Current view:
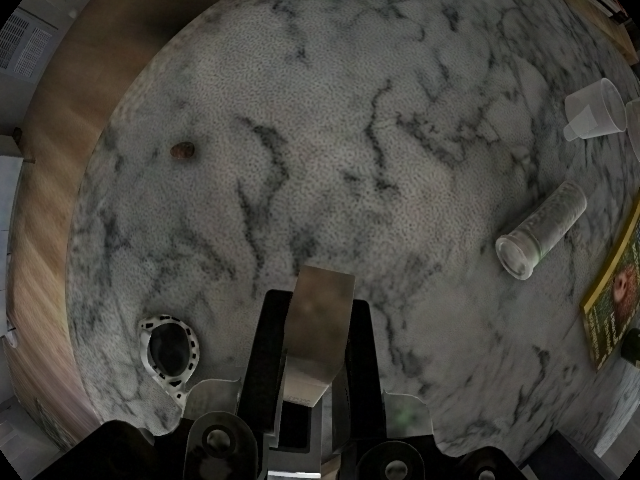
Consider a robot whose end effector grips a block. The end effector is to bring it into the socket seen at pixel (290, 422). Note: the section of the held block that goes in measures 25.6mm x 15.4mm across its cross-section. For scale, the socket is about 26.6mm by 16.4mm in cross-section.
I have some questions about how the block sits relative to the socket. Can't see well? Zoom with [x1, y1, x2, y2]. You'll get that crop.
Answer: [170, 180, 470, 480]
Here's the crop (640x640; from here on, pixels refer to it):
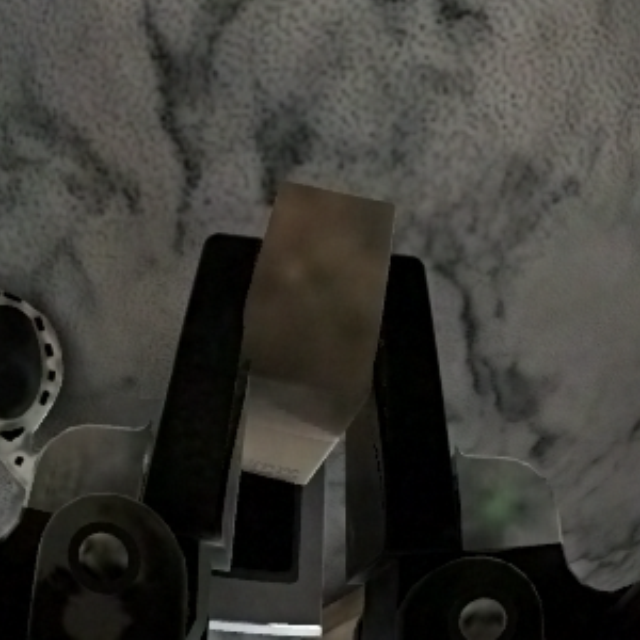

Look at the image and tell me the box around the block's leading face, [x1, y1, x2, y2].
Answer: [239, 371, 327, 486]

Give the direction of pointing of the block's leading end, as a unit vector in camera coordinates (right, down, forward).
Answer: [-0.08, 0.68, 0.73]

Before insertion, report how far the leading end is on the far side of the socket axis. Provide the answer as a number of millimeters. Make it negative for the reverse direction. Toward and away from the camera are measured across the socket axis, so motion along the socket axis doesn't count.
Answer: 16.5

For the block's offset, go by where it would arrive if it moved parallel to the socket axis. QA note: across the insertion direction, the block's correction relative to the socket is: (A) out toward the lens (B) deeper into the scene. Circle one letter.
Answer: A

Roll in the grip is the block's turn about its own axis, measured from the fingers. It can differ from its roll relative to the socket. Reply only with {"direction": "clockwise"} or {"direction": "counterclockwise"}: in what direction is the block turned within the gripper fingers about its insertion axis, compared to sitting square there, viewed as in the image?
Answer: {"direction": "clockwise"}

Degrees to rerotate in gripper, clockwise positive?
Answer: -8°

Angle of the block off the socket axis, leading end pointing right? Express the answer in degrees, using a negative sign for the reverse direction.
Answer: -1

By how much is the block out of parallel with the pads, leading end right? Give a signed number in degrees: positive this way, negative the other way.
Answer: 2

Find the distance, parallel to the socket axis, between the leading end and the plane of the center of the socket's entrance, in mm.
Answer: 14.7 mm

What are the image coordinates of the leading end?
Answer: (284, 427)

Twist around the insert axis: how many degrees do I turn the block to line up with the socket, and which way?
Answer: 9°, counterclockwise

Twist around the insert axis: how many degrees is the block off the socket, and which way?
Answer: 9°, clockwise

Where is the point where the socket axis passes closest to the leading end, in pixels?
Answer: (251, 500)

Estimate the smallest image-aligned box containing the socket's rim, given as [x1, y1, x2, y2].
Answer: [217, 466, 295, 572]

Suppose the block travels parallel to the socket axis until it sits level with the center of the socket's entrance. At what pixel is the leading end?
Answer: (287, 451)

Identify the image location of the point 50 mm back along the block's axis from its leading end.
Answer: (291, 358)

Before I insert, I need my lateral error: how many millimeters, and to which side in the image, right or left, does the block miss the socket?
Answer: 10.2 mm, right

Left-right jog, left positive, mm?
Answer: 10.2 mm

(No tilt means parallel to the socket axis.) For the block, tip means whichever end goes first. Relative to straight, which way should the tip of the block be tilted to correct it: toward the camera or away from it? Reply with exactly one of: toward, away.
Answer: toward

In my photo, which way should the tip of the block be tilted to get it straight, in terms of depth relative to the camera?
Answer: Toward the camera

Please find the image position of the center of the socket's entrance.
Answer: (257, 518)
